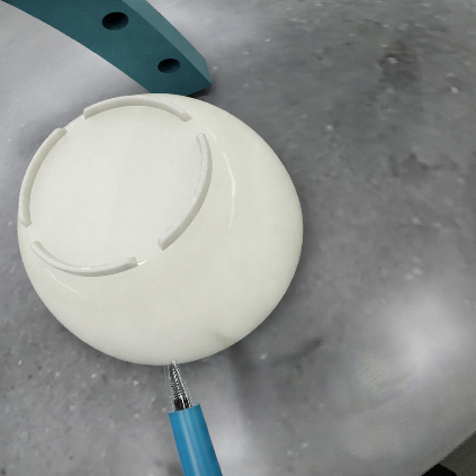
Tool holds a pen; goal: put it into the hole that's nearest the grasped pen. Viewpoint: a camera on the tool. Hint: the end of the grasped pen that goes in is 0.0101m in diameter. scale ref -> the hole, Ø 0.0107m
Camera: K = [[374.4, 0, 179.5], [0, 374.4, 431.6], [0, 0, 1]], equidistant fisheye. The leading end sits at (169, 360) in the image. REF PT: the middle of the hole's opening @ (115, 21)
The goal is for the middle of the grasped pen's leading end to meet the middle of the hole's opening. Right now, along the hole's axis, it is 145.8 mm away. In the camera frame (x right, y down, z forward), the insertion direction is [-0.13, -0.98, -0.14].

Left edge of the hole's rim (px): (101, 23)
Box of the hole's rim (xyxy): [101, 12, 128, 30]
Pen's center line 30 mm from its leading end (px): (197, 457)
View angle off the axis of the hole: 34 degrees
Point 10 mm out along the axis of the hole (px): (116, 33)
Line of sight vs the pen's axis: 88 degrees
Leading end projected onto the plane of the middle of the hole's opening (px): (126, 29)
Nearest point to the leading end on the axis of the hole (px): (155, 361)

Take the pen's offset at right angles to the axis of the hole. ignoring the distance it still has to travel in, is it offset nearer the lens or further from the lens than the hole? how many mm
further from the lens, 6 mm

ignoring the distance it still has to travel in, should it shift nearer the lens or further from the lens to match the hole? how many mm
nearer the lens, 6 mm

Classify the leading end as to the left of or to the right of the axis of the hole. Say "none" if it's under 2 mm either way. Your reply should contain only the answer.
Right
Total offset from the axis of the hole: 7 mm
